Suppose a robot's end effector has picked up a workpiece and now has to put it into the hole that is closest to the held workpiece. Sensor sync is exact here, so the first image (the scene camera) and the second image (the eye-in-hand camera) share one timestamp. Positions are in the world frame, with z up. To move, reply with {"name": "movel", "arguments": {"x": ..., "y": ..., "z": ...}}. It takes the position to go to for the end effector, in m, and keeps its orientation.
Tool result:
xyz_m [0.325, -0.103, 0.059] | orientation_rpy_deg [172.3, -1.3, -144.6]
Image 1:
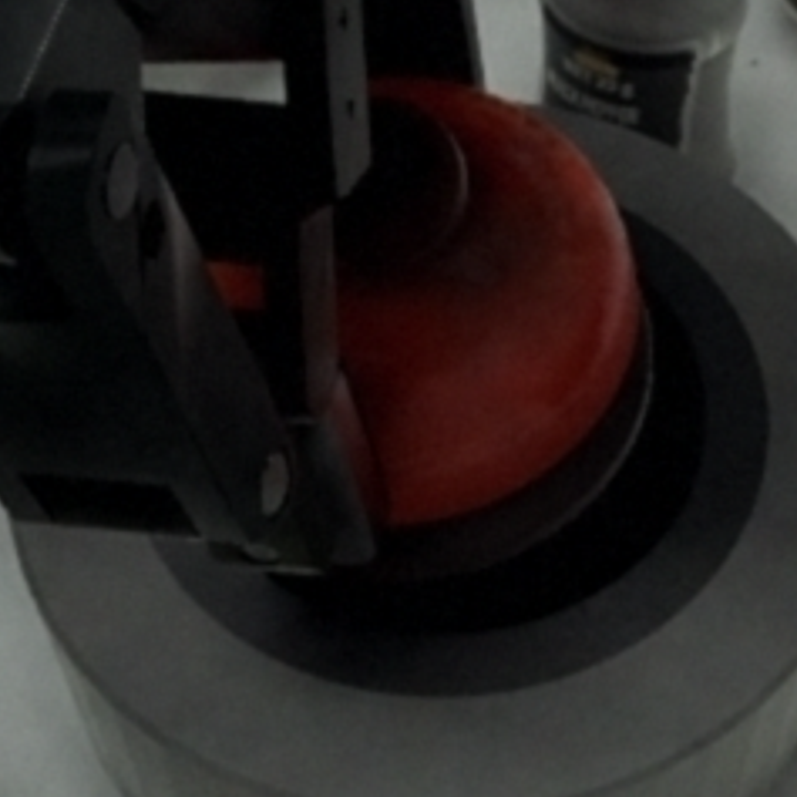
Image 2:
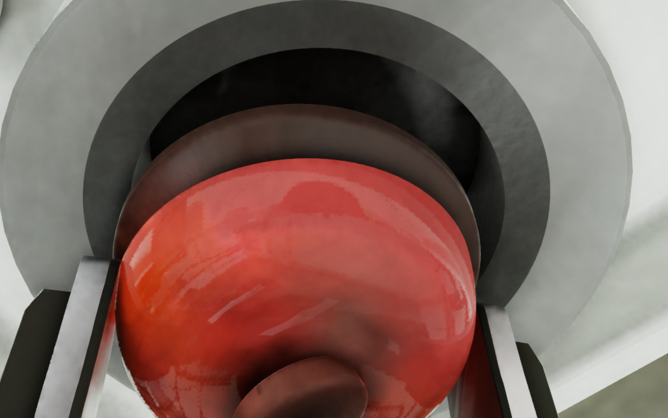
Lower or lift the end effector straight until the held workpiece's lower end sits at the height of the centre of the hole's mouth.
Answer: {"name": "movel", "arguments": {"x": 0.325, "y": -0.103, "z": 0.055}}
